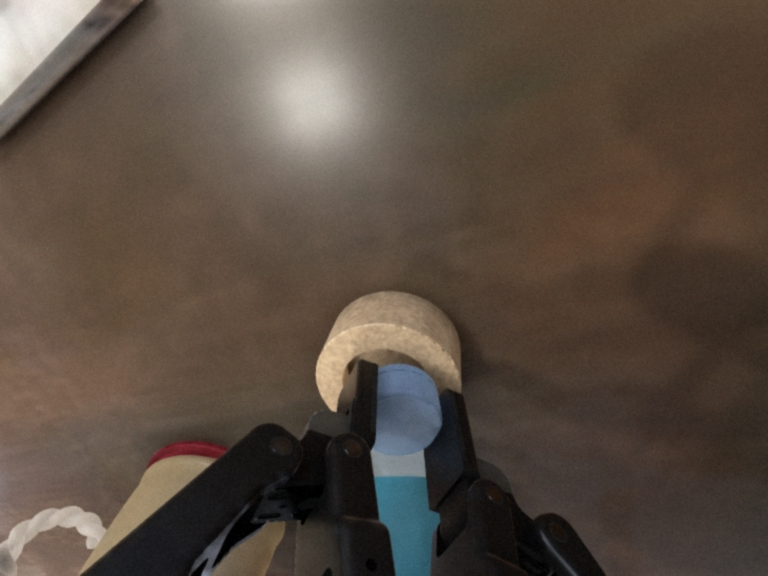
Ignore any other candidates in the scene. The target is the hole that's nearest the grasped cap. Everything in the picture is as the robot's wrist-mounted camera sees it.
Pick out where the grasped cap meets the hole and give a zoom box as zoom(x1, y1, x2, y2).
zoom(260, 270, 500, 510)
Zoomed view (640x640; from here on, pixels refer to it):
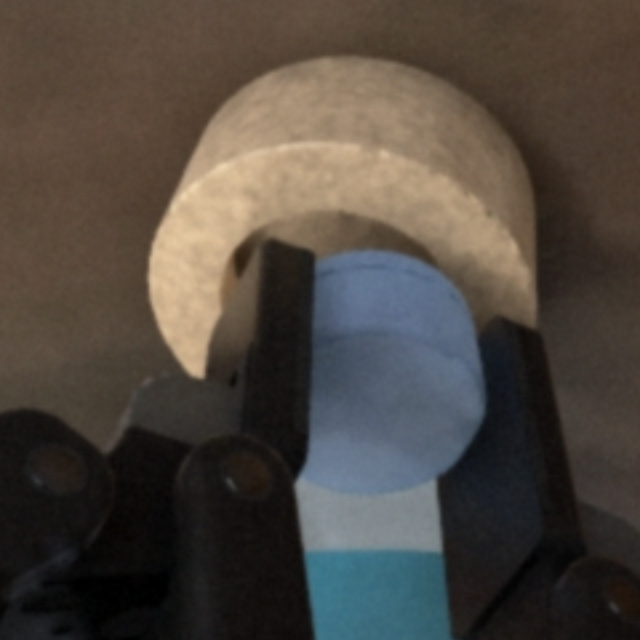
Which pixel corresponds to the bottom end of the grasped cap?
(365, 336)
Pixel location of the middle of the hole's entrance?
(337, 309)
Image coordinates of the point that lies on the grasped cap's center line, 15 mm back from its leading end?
(371, 412)
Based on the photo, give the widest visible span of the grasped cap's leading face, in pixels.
215 px
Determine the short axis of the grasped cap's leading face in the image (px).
169 px
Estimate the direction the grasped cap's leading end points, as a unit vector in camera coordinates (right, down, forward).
[-0.02, -0.43, 0.90]
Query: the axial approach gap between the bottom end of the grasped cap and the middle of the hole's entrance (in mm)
7.2 mm
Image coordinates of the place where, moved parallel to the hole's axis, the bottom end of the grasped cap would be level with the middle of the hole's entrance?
(371, 303)
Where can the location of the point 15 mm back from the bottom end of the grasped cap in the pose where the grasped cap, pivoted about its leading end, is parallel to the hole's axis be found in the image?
(352, 415)
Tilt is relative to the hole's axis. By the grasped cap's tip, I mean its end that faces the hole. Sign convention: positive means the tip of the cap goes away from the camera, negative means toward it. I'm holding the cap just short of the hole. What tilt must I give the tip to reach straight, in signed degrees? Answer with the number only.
-4
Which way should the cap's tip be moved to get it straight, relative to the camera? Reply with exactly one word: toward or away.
toward
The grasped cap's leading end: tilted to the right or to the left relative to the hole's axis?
Left
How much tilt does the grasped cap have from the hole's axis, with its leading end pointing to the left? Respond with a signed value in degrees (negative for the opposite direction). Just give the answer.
9
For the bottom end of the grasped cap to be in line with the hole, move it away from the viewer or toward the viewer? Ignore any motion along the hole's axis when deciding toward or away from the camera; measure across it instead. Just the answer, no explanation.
Away
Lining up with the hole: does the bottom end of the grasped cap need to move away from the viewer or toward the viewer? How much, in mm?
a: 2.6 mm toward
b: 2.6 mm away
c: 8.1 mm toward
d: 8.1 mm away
b
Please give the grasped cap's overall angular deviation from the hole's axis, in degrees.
10 degrees
